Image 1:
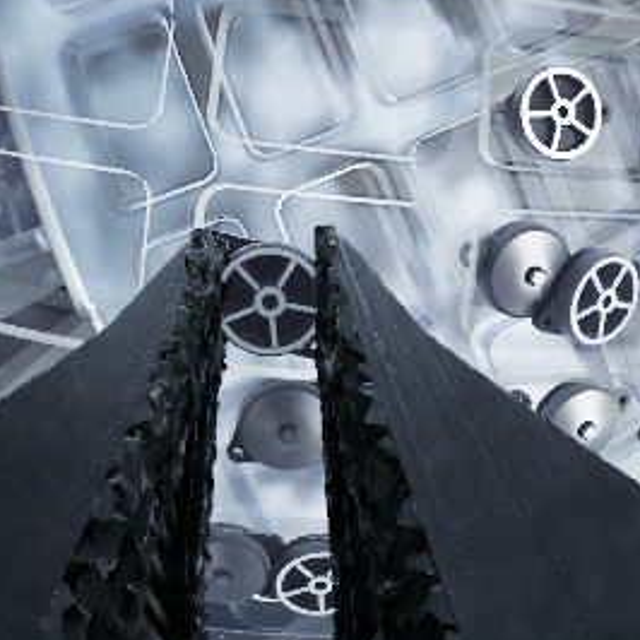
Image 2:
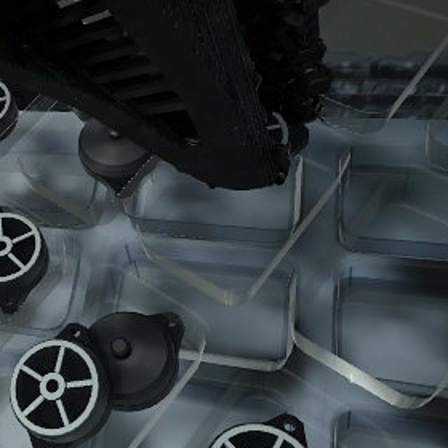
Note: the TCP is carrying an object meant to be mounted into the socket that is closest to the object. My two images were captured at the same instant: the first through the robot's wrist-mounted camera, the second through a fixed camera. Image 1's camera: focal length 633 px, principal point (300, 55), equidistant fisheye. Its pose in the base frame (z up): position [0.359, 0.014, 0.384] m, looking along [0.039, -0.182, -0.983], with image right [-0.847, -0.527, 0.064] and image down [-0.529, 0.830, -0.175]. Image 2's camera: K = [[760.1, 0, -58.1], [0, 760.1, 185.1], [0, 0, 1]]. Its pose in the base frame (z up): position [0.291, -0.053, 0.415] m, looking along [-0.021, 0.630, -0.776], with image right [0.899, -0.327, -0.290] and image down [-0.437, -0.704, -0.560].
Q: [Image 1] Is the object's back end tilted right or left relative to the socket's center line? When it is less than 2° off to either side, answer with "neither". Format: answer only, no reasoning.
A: neither

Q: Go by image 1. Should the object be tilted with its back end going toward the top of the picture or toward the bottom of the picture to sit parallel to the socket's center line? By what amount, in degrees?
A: 2° down

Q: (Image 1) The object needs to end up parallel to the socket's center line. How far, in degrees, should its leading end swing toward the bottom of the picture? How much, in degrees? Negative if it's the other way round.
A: -2

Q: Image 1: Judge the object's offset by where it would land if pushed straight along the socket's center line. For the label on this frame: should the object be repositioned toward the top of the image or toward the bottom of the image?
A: Top

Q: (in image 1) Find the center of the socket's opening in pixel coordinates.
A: (312, 270)

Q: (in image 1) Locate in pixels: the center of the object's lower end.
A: (269, 295)

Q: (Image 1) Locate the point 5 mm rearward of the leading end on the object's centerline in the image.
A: (269, 300)

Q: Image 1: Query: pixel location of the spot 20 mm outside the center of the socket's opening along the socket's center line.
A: (324, 293)

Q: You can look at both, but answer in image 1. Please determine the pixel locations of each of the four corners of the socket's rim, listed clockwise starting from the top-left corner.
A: (196, 178), (441, 203), (423, 351), (180, 330)

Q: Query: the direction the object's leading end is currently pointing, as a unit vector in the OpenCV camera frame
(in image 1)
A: [-0.05, 0.21, 0.98]

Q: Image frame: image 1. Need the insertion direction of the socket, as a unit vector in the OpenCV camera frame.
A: [-0.06, 0.17, 0.98]

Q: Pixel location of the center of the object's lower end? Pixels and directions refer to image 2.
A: (239, 152)

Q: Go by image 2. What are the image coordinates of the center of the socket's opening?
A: (241, 188)

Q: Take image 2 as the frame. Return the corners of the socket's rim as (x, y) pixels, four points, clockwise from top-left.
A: (241, 94), (362, 144), (242, 300), (124, 231)

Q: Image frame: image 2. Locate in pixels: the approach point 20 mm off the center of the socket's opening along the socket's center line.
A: (243, 127)

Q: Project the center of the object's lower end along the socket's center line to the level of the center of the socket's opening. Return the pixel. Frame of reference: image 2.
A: (239, 155)

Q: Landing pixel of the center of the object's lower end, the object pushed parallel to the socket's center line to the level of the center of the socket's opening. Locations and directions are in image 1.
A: (269, 293)

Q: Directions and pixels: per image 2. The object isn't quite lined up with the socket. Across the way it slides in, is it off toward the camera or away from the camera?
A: away

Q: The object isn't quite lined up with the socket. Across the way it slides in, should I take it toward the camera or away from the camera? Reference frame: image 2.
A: toward
